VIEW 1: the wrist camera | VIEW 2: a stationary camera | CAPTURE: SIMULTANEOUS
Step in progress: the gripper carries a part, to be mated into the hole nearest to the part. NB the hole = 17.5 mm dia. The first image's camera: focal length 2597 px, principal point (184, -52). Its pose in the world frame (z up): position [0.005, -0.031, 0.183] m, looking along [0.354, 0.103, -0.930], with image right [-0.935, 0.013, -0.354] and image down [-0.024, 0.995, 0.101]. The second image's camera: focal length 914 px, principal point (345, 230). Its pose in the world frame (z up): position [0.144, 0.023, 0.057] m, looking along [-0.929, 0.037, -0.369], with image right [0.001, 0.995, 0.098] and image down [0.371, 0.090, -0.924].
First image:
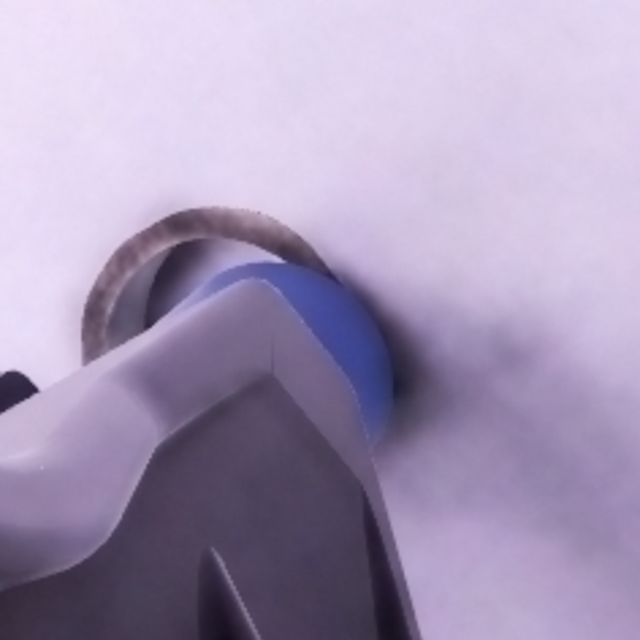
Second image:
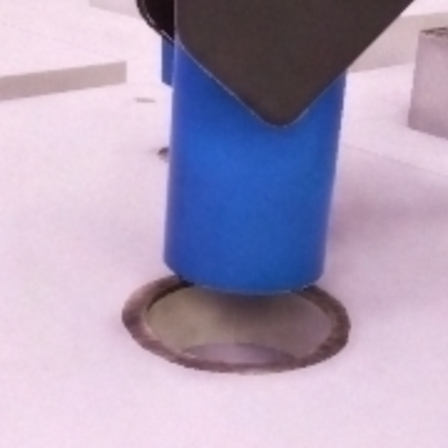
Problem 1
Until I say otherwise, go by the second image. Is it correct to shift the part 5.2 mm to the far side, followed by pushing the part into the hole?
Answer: No. That move goes the wrong way. Swing the part's back end 3 deg to the near side, pivoting on its leading end. Shift the part 5.2 mm to the near side. Then slide it straight in.
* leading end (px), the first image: (279, 374)
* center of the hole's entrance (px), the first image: (221, 362)
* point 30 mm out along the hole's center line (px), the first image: (48, 488)
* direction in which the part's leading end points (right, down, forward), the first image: [0.30, -0.12, 0.95]
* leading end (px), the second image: (244, 265)
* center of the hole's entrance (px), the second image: (239, 315)
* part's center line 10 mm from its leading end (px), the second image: (252, 167)
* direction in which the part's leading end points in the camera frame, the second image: [-0.12, 0.94, 0.31]
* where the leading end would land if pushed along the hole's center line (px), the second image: (242, 291)
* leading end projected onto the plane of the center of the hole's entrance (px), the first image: (292, 364)
